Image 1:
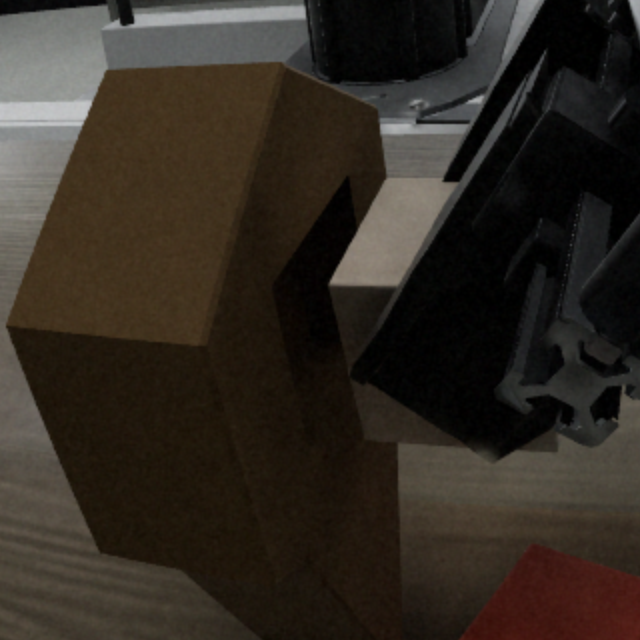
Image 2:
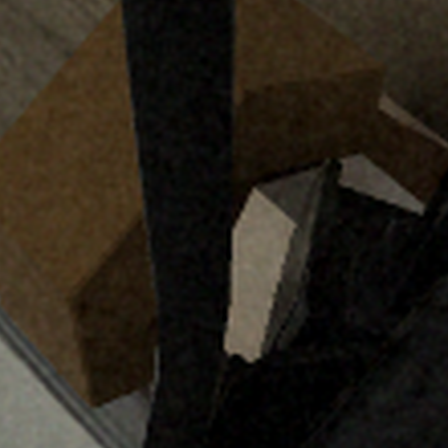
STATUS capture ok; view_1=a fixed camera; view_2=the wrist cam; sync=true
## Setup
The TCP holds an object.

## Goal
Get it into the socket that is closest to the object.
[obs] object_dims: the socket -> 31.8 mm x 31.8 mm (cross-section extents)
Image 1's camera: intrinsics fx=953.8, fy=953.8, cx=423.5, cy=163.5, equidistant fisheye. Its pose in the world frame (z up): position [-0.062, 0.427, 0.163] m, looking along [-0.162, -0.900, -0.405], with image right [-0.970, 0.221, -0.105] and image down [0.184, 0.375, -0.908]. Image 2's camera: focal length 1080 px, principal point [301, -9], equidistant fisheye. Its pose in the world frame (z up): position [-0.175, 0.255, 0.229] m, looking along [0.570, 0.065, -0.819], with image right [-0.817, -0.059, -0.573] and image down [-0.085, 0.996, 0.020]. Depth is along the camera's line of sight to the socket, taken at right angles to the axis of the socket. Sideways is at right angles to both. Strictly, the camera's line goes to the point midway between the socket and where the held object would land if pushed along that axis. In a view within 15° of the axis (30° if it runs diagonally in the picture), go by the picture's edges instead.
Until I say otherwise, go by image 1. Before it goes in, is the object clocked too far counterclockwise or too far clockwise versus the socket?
counterclockwise
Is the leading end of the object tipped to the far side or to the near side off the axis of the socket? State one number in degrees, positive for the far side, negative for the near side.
1
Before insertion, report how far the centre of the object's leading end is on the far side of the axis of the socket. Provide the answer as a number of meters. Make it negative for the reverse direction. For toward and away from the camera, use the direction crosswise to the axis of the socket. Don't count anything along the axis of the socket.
0.0054
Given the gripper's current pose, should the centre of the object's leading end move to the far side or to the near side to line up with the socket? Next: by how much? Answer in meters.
0.0054 m to the near side
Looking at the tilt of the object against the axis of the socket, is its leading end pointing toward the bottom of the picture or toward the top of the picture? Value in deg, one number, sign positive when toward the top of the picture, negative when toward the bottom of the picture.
0
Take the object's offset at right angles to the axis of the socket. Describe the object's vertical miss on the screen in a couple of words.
Too far up
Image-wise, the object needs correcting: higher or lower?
Lower
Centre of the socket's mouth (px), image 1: [331, 320]
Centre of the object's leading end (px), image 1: [374, 306]
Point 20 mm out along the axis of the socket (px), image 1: [466, 326]
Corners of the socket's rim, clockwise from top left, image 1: [348, 174], [375, 345], [314, 473], [271, 286]
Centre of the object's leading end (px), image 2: [277, 233]
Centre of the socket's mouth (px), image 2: [239, 243]
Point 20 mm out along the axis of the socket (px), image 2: [323, 318]
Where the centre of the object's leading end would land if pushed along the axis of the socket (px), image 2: [257, 216]
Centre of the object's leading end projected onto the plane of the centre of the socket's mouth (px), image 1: [344, 305]
